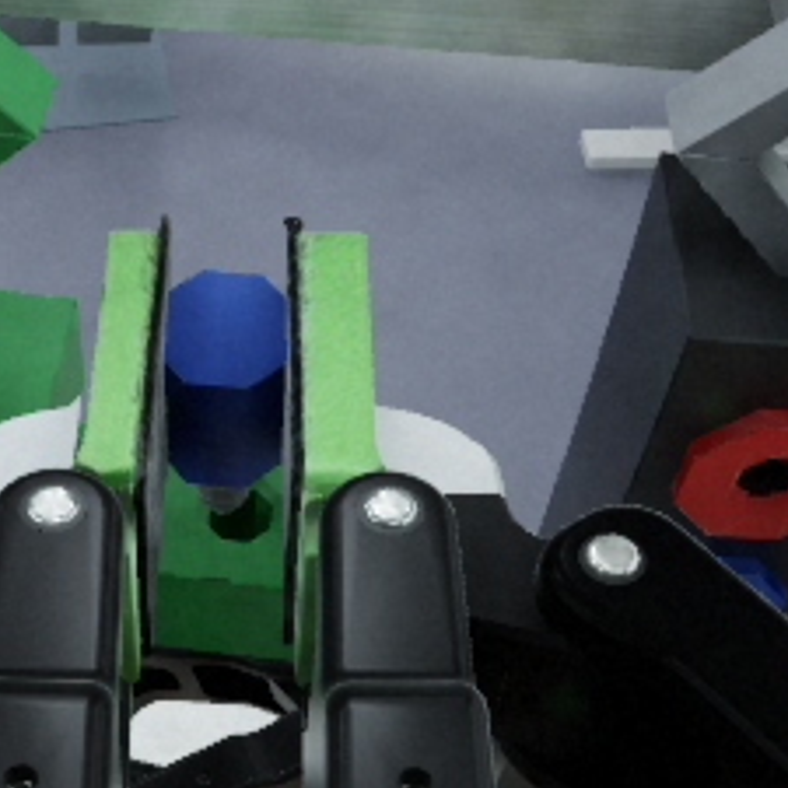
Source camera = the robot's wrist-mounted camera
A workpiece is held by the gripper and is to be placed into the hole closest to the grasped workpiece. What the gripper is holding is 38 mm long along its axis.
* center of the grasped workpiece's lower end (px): (222, 502)
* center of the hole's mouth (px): (239, 508)
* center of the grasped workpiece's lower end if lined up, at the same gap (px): (241, 461)
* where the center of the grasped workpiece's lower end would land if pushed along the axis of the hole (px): (221, 548)
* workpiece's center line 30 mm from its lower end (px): (224, 369)

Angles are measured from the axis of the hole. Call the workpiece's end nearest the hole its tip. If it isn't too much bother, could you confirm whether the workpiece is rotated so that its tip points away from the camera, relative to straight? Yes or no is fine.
Yes

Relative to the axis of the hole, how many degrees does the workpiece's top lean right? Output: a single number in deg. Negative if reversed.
0
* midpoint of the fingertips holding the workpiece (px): (223, 317)

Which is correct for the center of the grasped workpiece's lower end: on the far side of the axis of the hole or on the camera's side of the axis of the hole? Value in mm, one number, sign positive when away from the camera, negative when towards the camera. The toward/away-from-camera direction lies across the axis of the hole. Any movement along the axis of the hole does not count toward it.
-6.7

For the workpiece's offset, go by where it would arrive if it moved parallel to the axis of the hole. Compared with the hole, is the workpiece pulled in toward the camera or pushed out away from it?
Pulled in
